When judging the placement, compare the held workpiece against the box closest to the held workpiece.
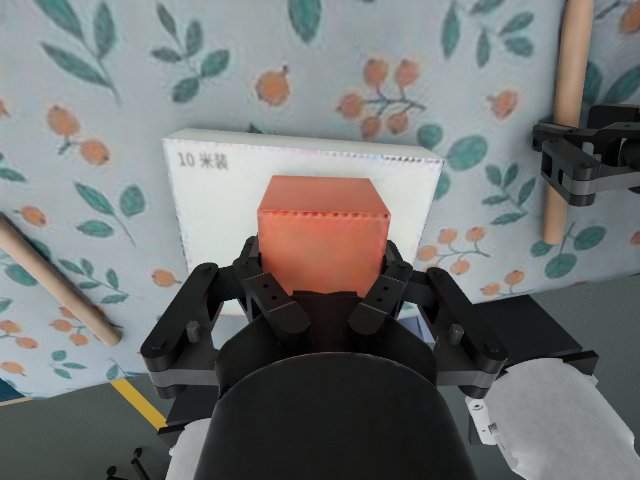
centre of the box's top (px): [301, 248]
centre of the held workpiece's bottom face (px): [319, 217]
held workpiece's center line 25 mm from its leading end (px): [320, 232]
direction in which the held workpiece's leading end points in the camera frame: [-0.03, -0.49, 0.87]
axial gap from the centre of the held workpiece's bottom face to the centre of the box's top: 1.0 mm
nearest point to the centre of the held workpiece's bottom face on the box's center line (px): [301, 249]
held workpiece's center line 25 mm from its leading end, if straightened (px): [320, 232]
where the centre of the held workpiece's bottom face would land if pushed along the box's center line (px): [319, 217]

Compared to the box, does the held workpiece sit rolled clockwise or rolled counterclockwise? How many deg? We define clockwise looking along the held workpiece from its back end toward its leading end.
counterclockwise, 2°

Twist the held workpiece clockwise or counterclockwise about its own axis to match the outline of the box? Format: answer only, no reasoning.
clockwise

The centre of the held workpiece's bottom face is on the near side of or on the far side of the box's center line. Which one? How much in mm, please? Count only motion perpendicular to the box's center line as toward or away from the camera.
near side, 29.7 mm
